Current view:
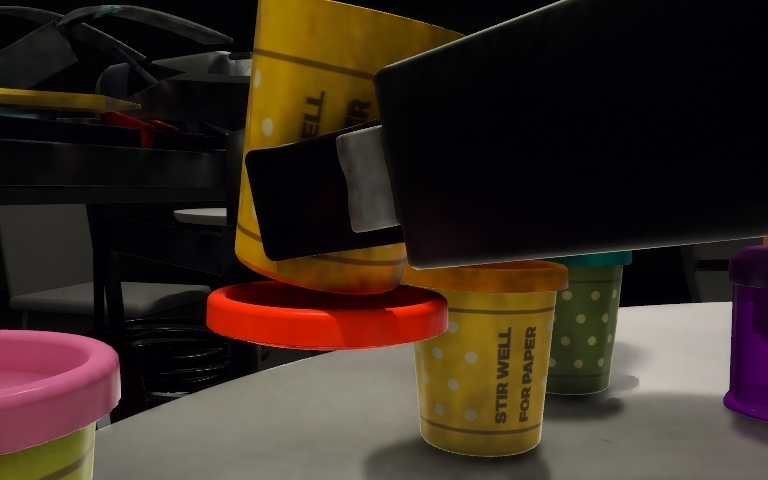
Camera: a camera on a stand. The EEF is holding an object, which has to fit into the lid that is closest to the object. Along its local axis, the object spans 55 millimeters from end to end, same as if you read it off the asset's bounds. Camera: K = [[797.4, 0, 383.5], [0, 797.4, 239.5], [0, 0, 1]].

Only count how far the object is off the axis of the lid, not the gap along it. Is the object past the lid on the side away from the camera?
Yes

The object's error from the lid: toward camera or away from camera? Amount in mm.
Away from camera, 6.4 mm.

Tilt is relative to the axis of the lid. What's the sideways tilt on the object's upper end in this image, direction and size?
Right, 11.0°

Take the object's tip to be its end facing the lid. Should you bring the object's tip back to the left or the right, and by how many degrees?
The right, 11.0°

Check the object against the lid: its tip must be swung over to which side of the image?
Right

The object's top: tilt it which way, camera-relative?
Away from the camera.

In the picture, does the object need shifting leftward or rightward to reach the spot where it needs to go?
It needs shifting rightward.

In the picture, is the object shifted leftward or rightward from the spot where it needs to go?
It's shifted leftward.

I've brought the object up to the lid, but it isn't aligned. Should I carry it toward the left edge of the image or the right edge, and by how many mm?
The right edge, 2.7 mm
